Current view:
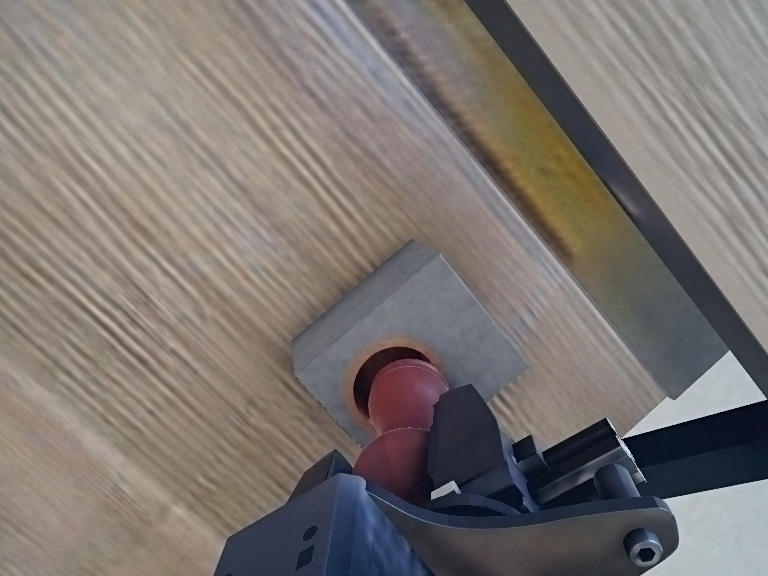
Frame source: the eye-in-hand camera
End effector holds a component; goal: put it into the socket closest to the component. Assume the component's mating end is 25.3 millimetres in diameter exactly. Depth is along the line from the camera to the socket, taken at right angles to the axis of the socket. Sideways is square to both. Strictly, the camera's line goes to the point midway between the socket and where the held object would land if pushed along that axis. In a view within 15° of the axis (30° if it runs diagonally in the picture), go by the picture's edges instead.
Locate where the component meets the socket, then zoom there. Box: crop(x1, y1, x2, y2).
crop(270, 300, 510, 540)
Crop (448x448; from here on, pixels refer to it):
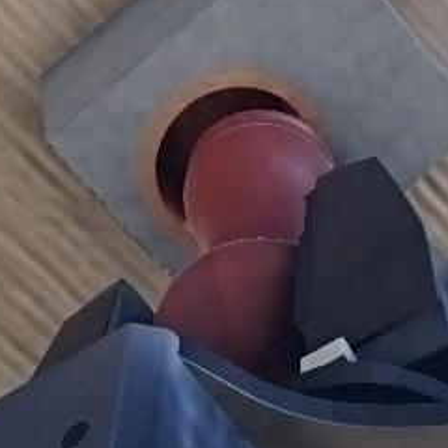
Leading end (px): (260,174)
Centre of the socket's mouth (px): (236,166)
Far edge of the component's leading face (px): (294,231)
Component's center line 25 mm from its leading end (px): (262,254)
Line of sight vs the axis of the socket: 22°
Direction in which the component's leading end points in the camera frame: [0.03, -0.33, 0.94]
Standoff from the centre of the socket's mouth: 4.4 mm
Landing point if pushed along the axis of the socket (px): (255,165)
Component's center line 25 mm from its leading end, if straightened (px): (294,229)
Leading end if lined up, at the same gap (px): (241,174)
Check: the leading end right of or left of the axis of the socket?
Right
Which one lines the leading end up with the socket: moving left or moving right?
Left
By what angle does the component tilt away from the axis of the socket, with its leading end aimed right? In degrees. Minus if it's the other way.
14
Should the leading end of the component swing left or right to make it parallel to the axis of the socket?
Left
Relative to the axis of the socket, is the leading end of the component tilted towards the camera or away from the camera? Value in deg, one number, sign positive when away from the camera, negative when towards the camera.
-3
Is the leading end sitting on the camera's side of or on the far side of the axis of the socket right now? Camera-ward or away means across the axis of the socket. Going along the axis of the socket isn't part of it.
Far side
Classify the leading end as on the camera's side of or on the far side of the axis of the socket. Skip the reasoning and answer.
Far side
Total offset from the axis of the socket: 3.3 mm
